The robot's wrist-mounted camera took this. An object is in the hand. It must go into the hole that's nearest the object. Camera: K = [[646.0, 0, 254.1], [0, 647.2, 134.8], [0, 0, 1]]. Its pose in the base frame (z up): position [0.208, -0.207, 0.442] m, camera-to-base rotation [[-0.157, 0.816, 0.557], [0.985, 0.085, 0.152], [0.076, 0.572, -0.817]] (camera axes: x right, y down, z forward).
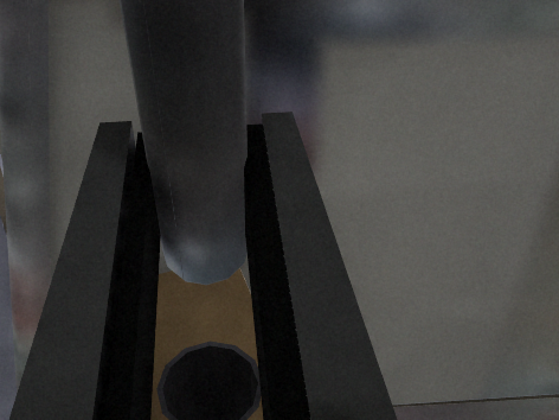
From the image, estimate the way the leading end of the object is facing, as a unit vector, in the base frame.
[0.97, 0.17, -0.14]

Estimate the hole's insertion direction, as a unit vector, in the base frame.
[0.99, 0.17, 0.00]

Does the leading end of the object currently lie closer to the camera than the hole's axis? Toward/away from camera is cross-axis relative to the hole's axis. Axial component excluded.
Yes

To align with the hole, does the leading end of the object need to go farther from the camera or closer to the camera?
Farther

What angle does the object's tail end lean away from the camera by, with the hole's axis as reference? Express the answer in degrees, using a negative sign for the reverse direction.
-8

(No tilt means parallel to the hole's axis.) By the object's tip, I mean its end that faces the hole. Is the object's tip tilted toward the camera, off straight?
No.

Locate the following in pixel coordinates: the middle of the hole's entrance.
(210, 385)

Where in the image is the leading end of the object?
(206, 252)

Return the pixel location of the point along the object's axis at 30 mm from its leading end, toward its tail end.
(189, 82)

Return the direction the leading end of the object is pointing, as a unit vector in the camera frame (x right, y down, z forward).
[0.01, 0.73, 0.68]

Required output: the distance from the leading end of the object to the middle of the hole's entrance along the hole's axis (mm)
34 mm

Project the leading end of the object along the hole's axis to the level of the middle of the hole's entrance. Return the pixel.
(217, 398)

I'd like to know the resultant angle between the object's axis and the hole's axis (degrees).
8°
